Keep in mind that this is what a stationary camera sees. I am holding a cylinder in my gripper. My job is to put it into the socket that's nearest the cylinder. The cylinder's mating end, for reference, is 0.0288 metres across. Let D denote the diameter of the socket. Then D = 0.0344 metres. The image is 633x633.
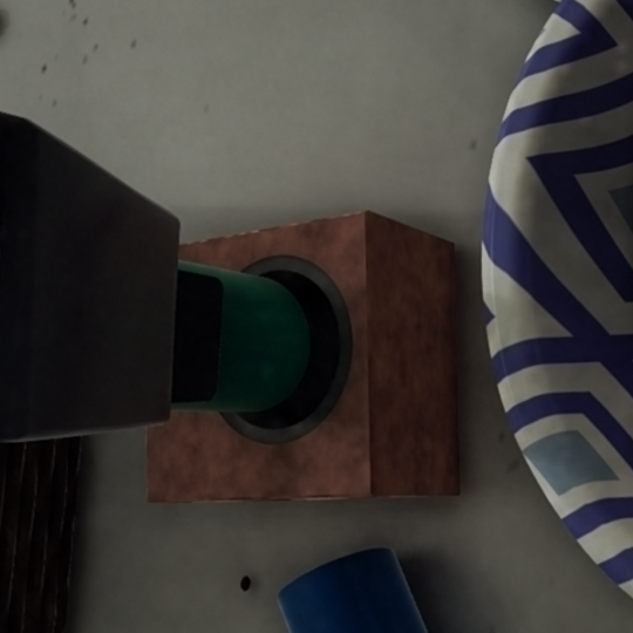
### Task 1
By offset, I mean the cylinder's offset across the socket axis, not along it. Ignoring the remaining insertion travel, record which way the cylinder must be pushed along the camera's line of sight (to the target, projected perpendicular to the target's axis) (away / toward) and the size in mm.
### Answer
Toward, 2.6 mm
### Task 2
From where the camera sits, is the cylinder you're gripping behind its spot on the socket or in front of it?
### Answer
Behind
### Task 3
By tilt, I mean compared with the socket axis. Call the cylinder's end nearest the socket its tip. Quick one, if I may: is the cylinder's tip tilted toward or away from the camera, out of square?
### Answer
Away
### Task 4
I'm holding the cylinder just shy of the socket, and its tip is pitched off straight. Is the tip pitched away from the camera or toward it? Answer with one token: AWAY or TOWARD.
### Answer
AWAY
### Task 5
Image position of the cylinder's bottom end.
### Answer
[253, 344]
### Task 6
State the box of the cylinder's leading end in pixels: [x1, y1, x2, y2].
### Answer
[197, 276, 311, 411]
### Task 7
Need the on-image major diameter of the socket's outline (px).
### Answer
160
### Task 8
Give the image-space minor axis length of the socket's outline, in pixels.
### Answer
124
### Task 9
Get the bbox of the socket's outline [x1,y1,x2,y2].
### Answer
[214, 270, 339, 429]
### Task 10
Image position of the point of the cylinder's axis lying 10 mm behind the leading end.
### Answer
[225, 341]
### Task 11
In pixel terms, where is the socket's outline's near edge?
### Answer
[338, 360]
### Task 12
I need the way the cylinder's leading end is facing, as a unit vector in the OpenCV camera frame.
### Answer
[0.41, -0.03, 0.91]
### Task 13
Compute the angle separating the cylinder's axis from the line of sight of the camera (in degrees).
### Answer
34.3
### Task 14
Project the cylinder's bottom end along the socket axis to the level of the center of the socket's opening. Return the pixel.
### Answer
[265, 346]
